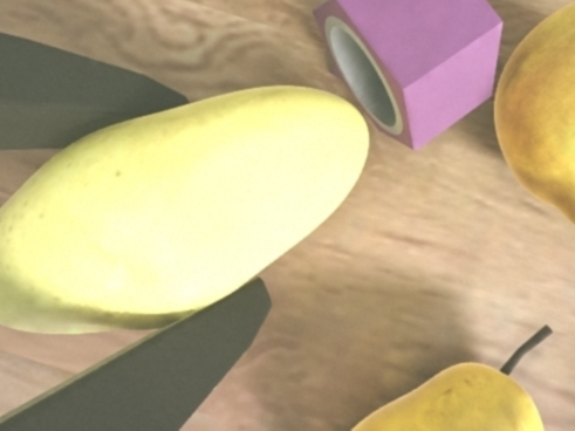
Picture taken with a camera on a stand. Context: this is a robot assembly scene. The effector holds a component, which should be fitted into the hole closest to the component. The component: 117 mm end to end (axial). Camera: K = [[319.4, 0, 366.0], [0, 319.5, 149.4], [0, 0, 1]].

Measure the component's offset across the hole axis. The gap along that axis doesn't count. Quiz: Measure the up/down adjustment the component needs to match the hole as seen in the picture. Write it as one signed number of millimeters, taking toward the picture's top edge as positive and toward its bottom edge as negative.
+11 mm

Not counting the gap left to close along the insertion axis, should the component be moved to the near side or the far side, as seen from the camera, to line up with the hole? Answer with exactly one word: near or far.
far

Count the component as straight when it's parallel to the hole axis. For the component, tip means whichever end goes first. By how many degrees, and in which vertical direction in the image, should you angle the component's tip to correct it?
9.1° up

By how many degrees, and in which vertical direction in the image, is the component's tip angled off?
9.1° down

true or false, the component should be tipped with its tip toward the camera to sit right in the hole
false
